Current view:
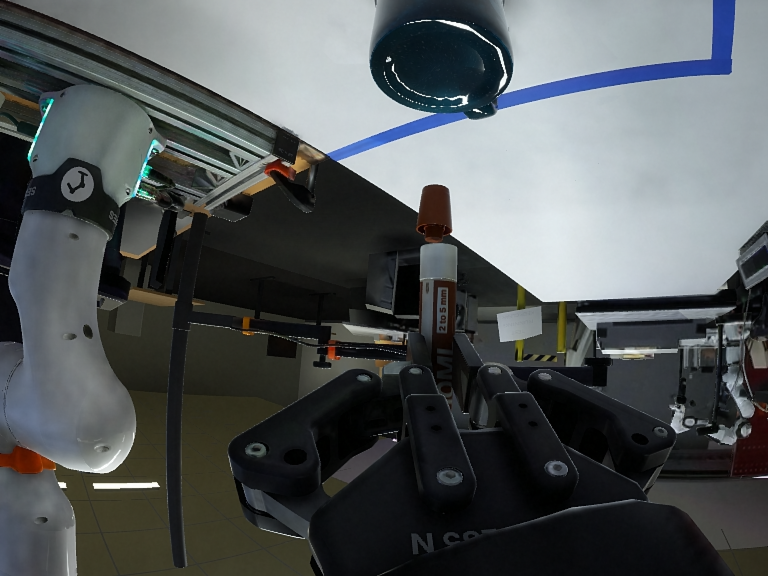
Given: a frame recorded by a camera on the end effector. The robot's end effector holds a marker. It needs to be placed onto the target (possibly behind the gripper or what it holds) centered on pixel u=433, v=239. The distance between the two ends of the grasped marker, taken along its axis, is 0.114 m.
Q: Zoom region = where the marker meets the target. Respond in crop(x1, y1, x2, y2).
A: crop(390, 210, 500, 320)
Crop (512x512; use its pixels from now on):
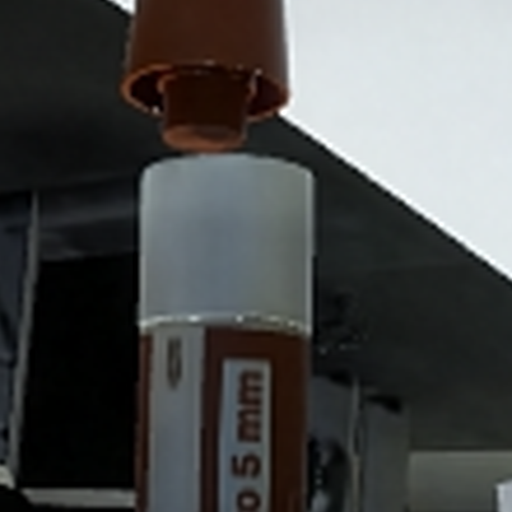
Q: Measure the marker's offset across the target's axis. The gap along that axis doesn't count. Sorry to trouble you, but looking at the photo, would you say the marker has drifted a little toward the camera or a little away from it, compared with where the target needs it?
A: toward
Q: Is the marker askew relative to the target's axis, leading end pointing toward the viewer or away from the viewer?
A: toward
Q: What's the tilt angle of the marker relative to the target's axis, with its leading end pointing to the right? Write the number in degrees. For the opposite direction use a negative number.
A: -1.9
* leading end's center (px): (227, 174)
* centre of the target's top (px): (204, 138)
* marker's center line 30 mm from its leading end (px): (221, 462)
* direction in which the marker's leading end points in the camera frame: [0.04, -0.99, 0.13]
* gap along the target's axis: 6 mm
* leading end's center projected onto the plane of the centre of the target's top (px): (229, 121)
